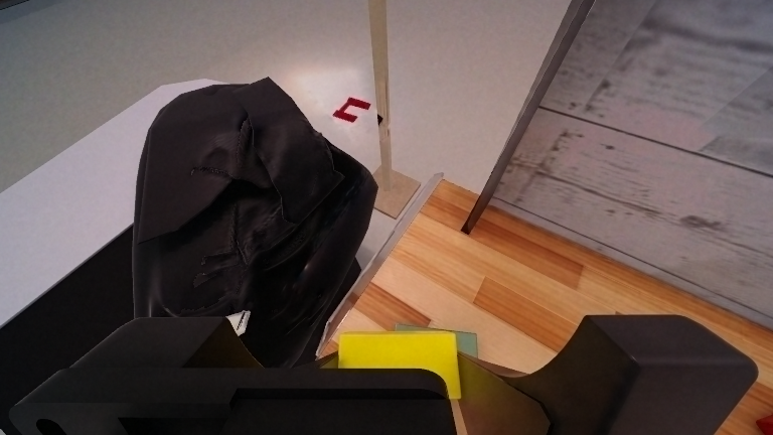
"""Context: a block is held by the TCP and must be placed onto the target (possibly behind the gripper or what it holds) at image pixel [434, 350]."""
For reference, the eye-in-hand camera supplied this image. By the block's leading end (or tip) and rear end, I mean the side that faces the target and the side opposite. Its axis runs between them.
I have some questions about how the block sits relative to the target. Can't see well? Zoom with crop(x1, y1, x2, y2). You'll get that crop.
crop(290, 165, 560, 435)
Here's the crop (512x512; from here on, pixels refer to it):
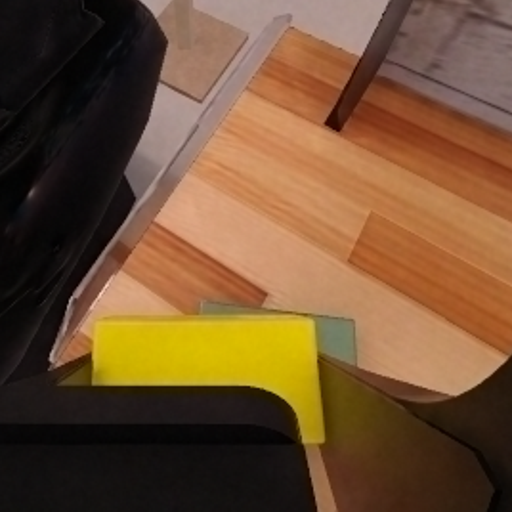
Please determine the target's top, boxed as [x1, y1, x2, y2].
[189, 299, 360, 410]
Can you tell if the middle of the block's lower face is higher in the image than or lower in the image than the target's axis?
Lower
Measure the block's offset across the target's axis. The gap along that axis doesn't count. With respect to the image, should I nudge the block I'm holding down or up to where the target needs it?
up
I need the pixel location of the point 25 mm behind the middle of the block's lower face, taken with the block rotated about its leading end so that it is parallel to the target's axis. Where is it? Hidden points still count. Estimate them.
(202, 359)
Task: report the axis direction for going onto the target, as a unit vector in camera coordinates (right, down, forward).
[0.05, 0.52, 0.85]
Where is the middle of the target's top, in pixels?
(274, 351)
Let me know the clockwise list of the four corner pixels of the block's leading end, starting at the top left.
(110, 315), (295, 314), (304, 418), (105, 418)
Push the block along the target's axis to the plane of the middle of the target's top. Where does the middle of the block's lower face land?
(204, 370)
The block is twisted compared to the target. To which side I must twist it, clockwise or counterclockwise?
Clockwise
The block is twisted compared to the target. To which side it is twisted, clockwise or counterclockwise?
Counterclockwise
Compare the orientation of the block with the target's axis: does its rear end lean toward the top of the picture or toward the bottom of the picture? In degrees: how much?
Down, 10°
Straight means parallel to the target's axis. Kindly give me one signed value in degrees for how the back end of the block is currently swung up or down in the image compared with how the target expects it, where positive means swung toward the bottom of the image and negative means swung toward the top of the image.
+10°
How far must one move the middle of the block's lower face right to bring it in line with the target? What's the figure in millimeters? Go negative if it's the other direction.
26.5
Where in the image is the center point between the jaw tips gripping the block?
(201, 362)
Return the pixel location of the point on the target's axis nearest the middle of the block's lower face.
(286, 342)
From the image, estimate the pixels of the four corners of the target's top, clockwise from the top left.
(198, 299), (356, 318), (360, 410), (189, 385)
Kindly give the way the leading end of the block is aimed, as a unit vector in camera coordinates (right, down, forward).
[0.02, 0.37, 0.93]
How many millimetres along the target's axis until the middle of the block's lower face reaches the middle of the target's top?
Unclear from nearly end-on: roughly 30 to 52 mm. A look from the side would help.
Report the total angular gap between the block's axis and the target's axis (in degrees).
10°
